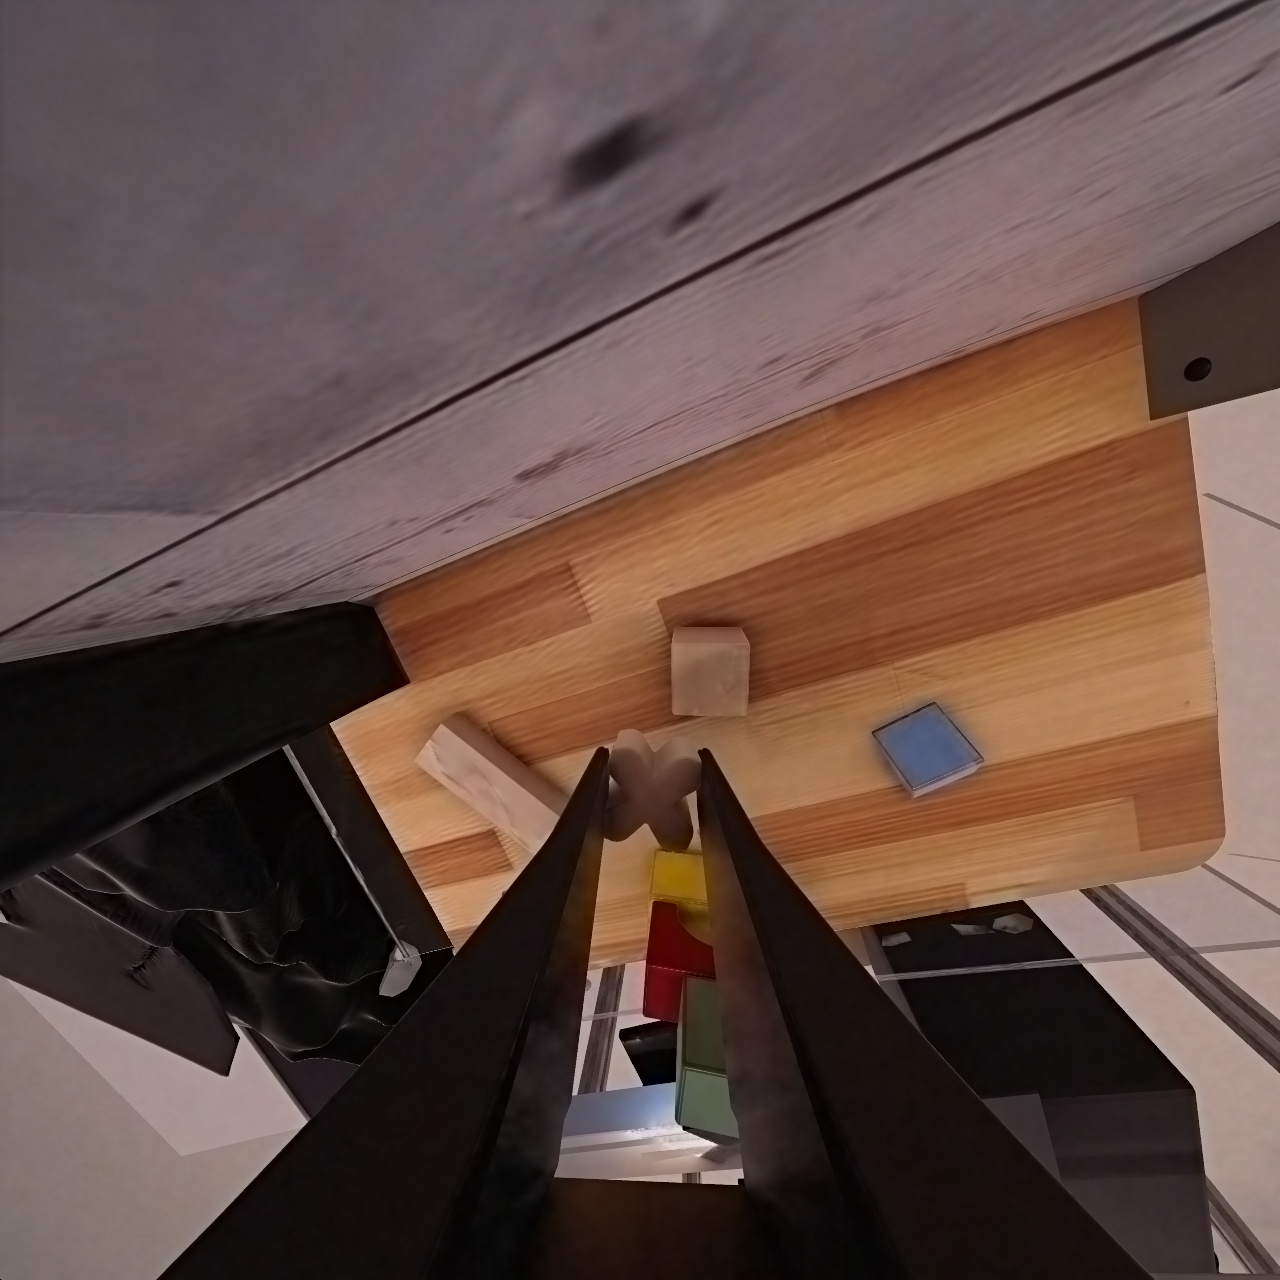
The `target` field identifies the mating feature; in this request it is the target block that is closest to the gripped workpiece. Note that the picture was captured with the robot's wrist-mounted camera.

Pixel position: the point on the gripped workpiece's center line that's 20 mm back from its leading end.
x=650, y=793

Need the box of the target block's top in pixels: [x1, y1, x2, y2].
[671, 643, 750, 718]

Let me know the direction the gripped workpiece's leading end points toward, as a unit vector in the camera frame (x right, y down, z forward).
[0.04, 0.01, 1.00]

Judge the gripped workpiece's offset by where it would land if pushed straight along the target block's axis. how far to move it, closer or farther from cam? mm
closer, 19 mm

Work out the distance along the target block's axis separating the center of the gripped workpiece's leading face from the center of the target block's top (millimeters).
35 mm

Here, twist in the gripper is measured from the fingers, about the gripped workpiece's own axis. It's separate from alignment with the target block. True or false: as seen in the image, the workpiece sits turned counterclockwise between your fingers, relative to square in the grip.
False

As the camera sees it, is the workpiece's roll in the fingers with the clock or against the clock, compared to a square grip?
with the clock

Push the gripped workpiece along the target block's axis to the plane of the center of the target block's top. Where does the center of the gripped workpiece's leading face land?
x=659, y=722

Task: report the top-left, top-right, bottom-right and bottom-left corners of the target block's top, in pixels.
x=671, y=643, x=750, y=643, x=747, y=718, x=671, y=716

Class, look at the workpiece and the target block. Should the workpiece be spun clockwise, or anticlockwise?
anticlockwise

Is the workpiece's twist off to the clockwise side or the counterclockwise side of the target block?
clockwise

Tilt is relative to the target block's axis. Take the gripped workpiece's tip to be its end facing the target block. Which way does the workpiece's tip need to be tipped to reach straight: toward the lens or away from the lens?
Toward the lens, by 15°.

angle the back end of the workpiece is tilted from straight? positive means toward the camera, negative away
+15°

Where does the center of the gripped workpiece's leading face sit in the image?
x=651, y=771

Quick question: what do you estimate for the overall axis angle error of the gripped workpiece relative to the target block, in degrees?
16°
